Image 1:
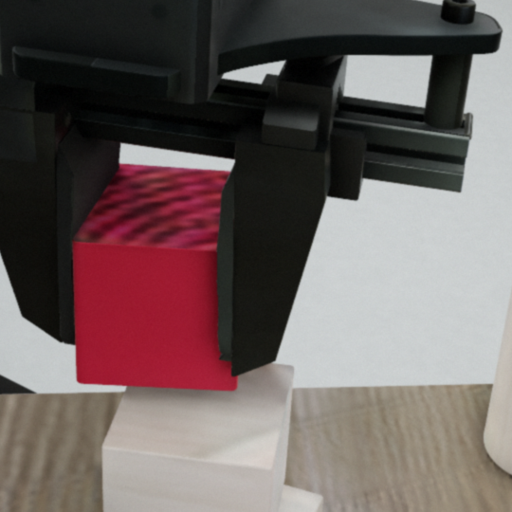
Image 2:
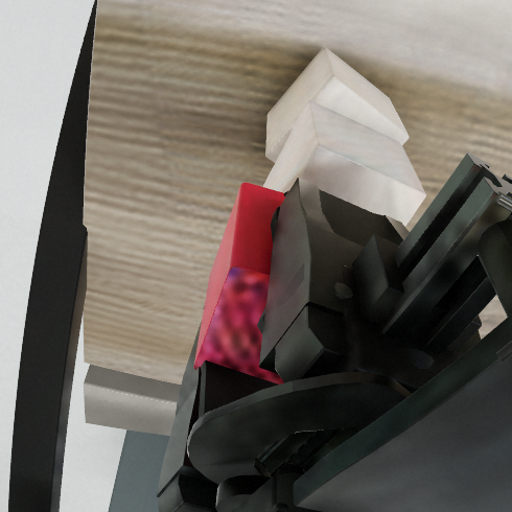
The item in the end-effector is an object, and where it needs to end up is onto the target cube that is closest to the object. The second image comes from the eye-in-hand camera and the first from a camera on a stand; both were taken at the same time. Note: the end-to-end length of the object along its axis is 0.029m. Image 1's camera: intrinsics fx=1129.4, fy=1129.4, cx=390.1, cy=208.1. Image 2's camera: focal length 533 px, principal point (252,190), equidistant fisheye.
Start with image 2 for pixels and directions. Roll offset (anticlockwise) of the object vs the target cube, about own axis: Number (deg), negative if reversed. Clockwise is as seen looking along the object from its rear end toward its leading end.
+7
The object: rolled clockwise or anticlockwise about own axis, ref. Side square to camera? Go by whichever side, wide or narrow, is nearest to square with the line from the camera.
clockwise
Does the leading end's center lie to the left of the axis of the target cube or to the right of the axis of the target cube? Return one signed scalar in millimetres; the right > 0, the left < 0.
-14
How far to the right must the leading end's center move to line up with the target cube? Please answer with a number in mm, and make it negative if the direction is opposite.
+14
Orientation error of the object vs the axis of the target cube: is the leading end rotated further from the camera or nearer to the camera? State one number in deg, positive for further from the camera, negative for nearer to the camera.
0
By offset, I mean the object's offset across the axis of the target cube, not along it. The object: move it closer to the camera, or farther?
Closer
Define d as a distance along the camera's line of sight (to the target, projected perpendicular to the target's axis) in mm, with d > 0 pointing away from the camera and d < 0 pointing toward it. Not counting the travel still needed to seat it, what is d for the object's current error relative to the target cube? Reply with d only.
2
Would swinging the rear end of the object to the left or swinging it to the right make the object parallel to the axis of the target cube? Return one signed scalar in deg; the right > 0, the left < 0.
0
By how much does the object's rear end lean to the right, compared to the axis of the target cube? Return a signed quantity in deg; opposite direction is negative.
0
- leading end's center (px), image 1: (165,339)
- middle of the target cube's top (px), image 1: (203,402)
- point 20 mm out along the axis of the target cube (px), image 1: (206,312)
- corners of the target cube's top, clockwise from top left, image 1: (142,344), (295,363), (273,467), (99,445)
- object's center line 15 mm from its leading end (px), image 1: (166,273)
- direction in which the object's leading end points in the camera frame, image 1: [-0.11, 0.87, 0.49]
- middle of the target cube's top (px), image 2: (343,222)
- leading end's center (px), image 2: (284,249)
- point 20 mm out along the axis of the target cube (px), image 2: (354,277)
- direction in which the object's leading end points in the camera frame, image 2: [0.03, -0.50, 0.87]
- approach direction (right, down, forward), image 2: [0.03, -0.50, 0.86]
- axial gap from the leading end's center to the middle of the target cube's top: 5 mm
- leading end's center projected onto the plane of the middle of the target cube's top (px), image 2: (283,237)
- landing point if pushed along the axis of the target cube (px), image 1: (165,359)
